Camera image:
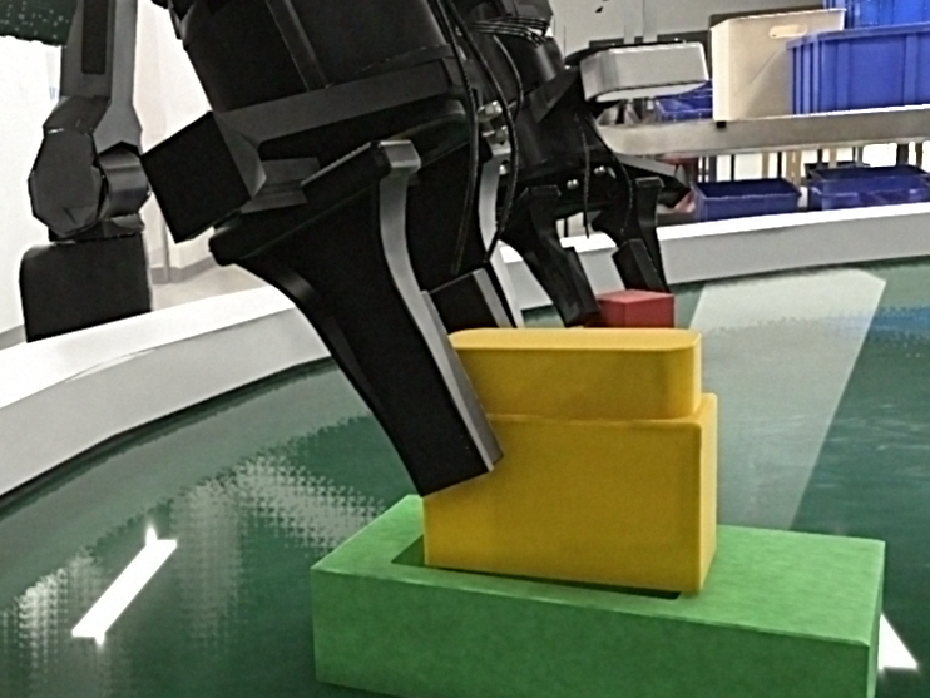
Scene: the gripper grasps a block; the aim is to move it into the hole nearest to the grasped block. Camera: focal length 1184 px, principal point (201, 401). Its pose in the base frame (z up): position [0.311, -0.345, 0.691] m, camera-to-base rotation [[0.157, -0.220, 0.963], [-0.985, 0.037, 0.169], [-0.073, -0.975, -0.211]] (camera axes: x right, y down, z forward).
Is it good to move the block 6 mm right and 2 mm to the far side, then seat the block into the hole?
No. That move goes the wrong way. Turn the block 2° clockwise, as seen from its top. Shift the block 6 mm left and 2 mm to the far side. Then guide it straight in.

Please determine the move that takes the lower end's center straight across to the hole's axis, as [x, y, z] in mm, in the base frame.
[2.4, 5.4, 0.0]

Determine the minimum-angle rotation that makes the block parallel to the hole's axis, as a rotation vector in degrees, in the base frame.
[1, 0, 0]

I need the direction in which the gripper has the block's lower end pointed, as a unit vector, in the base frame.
[0.00, -0.01, -1.00]

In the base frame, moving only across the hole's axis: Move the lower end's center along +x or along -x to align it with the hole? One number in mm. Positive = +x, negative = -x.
2
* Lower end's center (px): (568, 557)
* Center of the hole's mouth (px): (544, 555)
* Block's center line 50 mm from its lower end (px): (564, 356)
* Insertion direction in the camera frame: [0.07, 0.97, 0.21]
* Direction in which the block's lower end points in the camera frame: [0.08, 0.97, 0.21]
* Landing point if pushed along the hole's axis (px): (568, 558)
